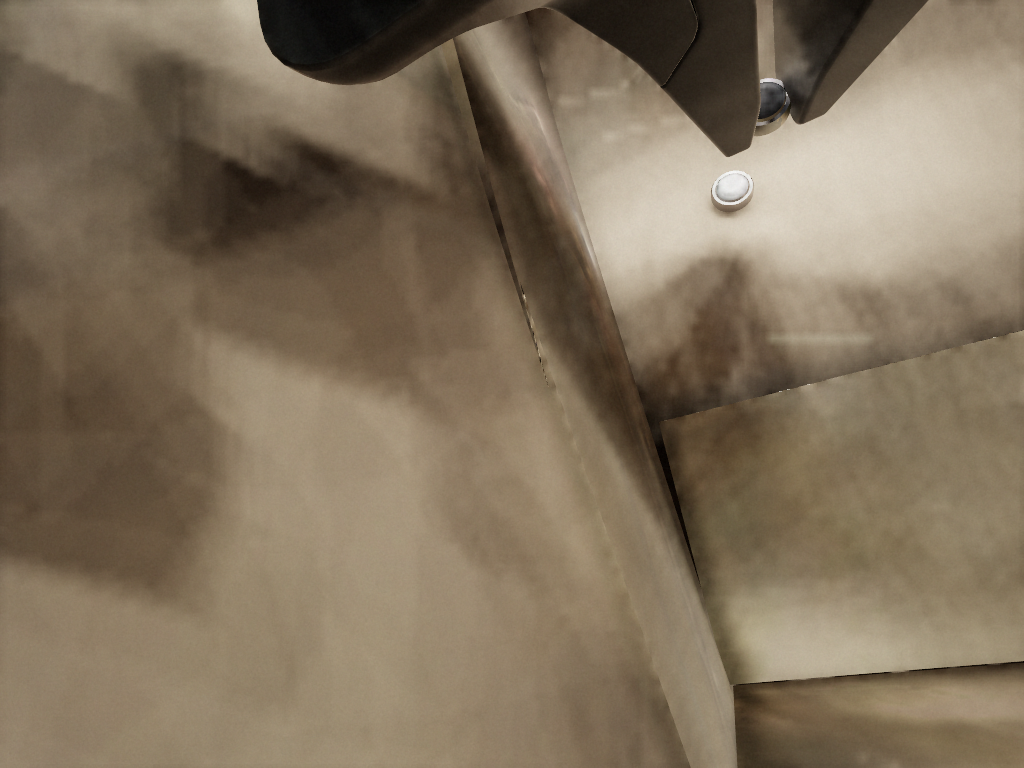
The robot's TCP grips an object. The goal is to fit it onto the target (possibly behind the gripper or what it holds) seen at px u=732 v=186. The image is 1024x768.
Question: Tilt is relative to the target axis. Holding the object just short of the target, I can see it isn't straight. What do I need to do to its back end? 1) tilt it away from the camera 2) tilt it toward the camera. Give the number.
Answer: 1
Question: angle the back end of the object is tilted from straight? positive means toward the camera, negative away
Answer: +4°
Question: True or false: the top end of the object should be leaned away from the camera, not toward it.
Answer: True
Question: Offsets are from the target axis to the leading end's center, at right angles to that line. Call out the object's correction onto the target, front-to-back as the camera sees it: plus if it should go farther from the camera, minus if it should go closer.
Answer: +0.7 mm
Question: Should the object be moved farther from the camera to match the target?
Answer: Yes
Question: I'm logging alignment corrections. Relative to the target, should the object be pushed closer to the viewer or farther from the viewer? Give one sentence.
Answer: It should be pushed farther from the viewer.
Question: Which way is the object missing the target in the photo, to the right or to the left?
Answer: It's missing it to the right.
